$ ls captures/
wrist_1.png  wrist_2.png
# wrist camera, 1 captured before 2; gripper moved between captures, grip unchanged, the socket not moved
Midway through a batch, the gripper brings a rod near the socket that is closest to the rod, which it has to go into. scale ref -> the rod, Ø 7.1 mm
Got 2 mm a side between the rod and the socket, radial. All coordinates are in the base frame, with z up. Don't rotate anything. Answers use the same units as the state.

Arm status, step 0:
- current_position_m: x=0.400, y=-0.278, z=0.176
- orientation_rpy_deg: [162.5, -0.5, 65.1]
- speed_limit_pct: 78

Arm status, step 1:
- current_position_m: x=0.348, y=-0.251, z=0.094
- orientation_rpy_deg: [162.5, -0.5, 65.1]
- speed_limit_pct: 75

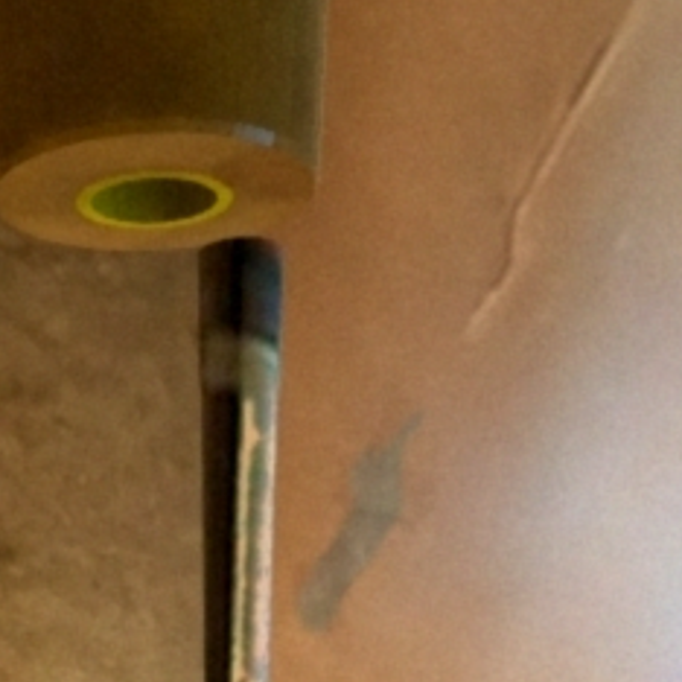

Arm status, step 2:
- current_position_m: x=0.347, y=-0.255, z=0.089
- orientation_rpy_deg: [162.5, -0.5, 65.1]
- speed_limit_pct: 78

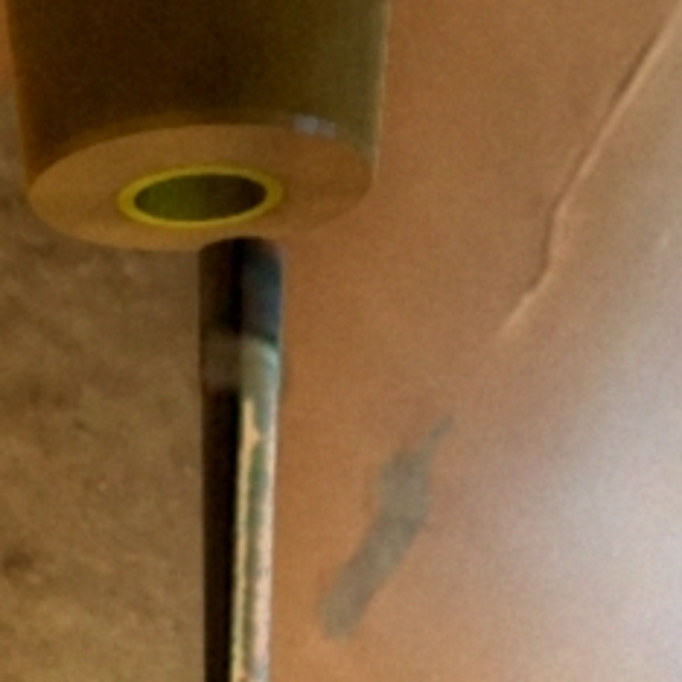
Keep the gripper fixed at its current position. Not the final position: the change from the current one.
x=0.000, y=0.000, z=0.000
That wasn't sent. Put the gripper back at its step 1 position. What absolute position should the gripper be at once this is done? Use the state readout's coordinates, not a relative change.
x=0.348, y=-0.251, z=0.094
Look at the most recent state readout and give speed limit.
78%
